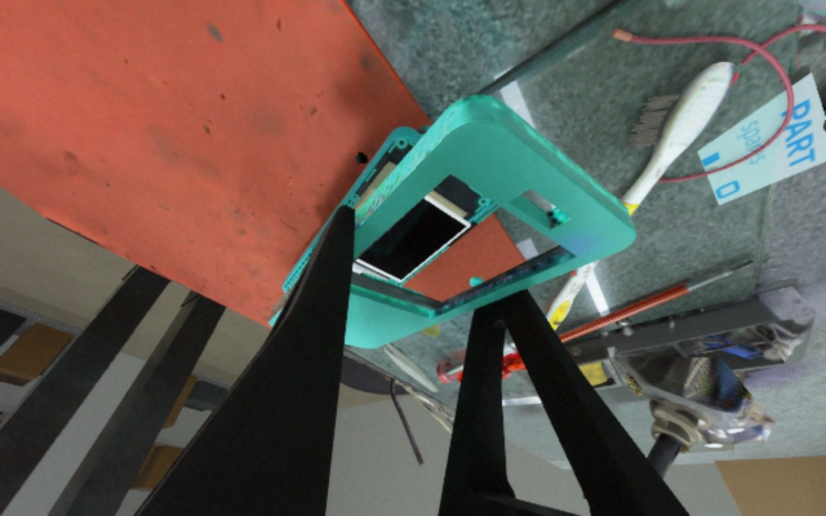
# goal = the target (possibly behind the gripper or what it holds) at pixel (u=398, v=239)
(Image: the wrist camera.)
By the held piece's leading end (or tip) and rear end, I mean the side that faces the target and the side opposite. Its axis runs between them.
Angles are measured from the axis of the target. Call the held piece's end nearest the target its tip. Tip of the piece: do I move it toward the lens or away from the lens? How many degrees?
Away from the lens, 11°
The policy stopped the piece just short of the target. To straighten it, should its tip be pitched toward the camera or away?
Its tip should be pitched away from the camera.
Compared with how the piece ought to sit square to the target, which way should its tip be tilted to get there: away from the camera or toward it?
Away from the camera
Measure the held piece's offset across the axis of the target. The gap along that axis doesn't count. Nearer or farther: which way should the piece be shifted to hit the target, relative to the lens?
Farther
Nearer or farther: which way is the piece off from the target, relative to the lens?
Nearer
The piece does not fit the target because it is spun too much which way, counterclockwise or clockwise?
counterclockwise
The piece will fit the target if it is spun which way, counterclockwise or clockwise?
clockwise
